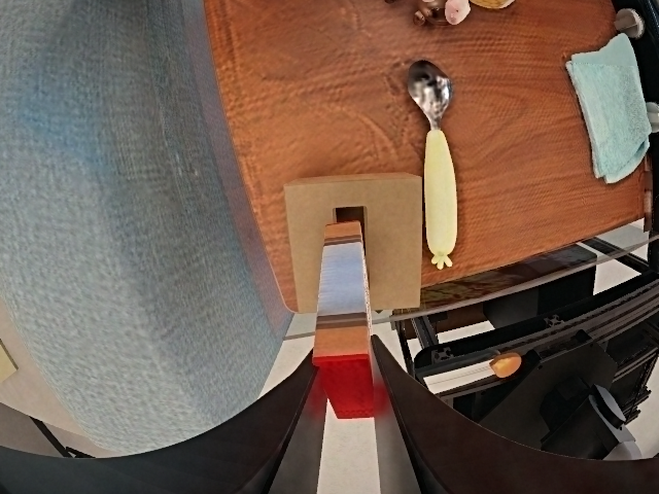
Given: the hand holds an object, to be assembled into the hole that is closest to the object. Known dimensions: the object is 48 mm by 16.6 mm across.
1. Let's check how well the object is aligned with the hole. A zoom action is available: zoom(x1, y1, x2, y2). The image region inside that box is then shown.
zoom(130, 154, 470, 494)
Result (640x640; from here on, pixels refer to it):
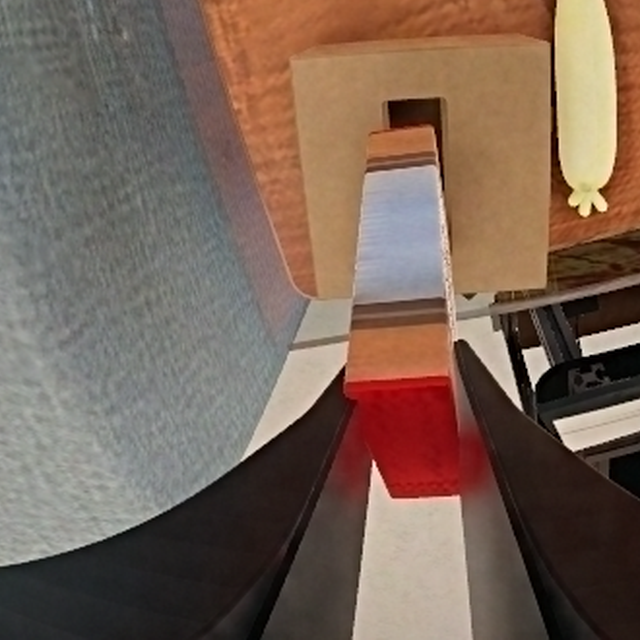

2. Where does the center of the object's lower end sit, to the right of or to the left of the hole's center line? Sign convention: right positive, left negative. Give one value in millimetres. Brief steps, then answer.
Leading end at (413, 200), hole at (418, 183)
Gap along the axis ≈ 9.9 mm
Pushed straight in, it lands at (413, 188)
Its miss has a component of 5.7 px left
Scale that way ≈ 3.41 px/mm
Offset = 5.7 / 3.41 = 1.7 mm
So: -1.7

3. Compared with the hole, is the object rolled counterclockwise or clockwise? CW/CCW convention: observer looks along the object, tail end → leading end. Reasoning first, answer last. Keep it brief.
Across its leading end, its midline runs from (383, 203) to (443, 196)
Matched to the hole, that would run from (383, 201) to (443, 198)
So it's rolled about 5° counterclockwise
So: counterclockwise

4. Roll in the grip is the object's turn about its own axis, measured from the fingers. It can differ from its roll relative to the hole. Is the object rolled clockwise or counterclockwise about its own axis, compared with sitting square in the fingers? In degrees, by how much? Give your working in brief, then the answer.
Across its leading end, its midline runs from (383, 203) to (443, 196)
Square in the fingers, that would run from (383, 200) to (443, 199)
So it's rolled about 7° counterclockwise
So: 7 deg counterclockwise

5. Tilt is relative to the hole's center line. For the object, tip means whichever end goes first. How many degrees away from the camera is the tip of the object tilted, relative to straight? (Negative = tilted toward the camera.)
-19°

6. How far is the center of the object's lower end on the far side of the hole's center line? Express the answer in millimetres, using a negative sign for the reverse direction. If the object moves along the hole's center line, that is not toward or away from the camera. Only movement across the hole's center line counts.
1.6

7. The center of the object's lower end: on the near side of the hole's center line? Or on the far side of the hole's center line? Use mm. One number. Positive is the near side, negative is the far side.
-1.6

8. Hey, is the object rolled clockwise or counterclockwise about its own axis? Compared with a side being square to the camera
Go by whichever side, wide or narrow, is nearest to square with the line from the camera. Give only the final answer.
counterclockwise

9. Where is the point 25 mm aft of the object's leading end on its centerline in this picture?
(414, 264)

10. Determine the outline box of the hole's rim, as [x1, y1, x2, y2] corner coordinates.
[381, 96, 452, 261]

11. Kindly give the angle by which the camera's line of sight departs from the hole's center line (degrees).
18

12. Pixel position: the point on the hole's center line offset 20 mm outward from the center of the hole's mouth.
(420, 207)

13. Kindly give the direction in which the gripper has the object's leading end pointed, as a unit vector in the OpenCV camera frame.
[0.04, -0.59, 0.81]

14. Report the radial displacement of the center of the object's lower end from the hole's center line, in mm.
2.3

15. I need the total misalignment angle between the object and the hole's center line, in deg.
19
